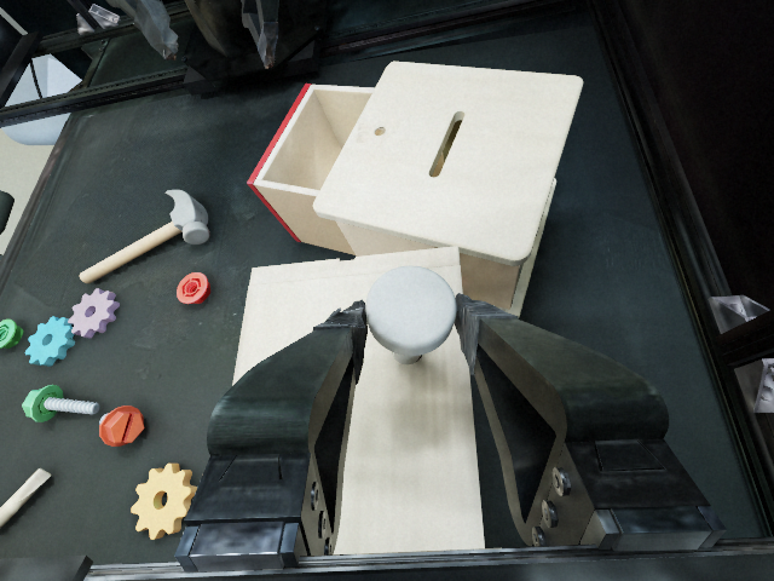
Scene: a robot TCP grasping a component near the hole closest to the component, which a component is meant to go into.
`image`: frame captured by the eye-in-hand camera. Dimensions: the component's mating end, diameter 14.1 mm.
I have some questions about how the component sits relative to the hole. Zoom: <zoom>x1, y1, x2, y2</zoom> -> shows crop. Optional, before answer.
<zoom>340, 280, 470, 410</zoom>
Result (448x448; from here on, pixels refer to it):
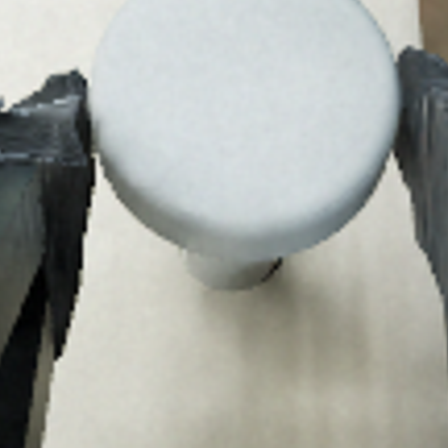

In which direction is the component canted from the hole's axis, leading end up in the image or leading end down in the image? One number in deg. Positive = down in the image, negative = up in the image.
+4

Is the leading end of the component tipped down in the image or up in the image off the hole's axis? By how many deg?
Down, 4 deg

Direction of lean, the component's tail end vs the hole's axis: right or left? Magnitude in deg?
Right, 11 deg

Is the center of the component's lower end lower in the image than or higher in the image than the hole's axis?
Lower

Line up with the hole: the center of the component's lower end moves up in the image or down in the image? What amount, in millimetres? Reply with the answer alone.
Up, 2 mm

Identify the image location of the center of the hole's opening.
[232, 236]

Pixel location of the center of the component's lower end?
[229, 246]

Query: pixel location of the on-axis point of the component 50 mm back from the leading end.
[243, 102]

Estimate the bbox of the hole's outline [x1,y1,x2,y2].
[178, 183, 288, 291]

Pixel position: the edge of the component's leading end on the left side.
[182, 246]

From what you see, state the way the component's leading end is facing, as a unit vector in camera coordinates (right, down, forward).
[0.02, 0.46, 0.89]

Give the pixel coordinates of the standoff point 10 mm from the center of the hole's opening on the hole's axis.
[221, 218]

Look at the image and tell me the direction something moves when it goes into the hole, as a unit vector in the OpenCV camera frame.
[0.21, 0.39, 0.89]

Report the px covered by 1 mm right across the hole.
6.7

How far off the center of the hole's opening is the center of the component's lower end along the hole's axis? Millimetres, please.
3 mm

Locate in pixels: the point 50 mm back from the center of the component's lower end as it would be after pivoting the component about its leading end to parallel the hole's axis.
[154, 133]

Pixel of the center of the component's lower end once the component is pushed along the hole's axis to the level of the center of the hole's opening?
[233, 252]
